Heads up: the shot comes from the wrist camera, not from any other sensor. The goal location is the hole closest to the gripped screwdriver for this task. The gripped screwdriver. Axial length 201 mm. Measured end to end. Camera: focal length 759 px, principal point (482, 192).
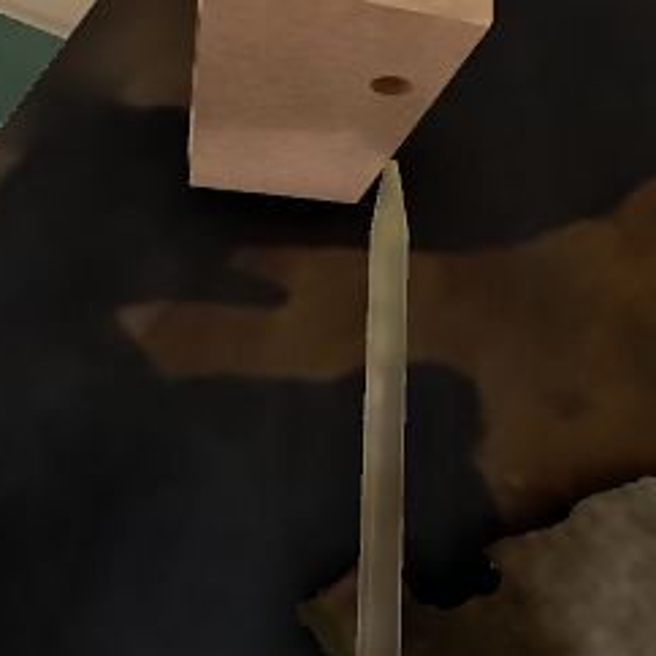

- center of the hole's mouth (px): (392, 86)
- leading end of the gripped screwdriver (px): (391, 161)
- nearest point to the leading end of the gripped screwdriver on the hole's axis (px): (389, 151)
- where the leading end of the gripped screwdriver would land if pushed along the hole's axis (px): (393, 98)
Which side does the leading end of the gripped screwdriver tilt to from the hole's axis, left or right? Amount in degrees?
left, 1 deg
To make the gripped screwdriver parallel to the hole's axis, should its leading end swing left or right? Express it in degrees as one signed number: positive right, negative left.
1
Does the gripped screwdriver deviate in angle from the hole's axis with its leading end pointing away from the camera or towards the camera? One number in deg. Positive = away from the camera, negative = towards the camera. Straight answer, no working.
-2
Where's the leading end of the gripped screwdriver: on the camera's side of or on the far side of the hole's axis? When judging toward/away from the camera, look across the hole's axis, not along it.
far side
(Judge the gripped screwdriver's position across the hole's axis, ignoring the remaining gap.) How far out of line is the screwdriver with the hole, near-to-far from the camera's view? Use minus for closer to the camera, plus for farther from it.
+4.6 mm
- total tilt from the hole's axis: 2 deg
